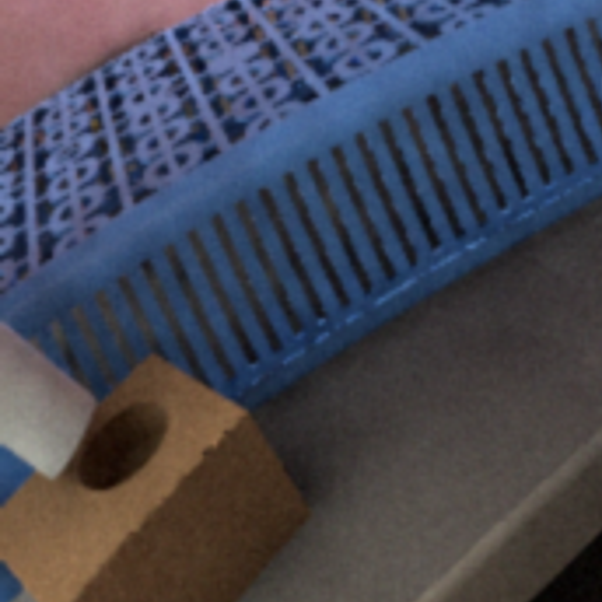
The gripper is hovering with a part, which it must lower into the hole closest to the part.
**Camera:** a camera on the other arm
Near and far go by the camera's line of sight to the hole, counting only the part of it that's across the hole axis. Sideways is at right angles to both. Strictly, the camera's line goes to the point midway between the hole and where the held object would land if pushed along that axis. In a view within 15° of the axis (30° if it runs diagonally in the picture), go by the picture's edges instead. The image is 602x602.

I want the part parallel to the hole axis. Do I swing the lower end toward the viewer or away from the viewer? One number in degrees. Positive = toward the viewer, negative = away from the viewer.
-15
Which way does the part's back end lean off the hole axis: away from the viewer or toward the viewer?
away
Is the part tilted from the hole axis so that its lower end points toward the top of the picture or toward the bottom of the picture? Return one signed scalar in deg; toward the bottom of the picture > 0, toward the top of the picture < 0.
-19
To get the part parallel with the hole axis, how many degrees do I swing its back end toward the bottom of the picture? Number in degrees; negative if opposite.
-19
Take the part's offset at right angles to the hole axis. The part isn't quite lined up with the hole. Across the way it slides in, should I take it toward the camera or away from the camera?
toward
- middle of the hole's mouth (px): (122, 444)
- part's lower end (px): (72, 438)
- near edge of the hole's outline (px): (141, 469)
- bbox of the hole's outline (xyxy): [78, 401, 169, 490]
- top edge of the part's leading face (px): (95, 398)
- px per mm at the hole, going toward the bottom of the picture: 4.0
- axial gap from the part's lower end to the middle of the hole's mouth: 6 mm
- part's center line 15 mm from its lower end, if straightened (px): (40, 390)
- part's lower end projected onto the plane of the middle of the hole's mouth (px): (85, 456)
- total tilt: 24°
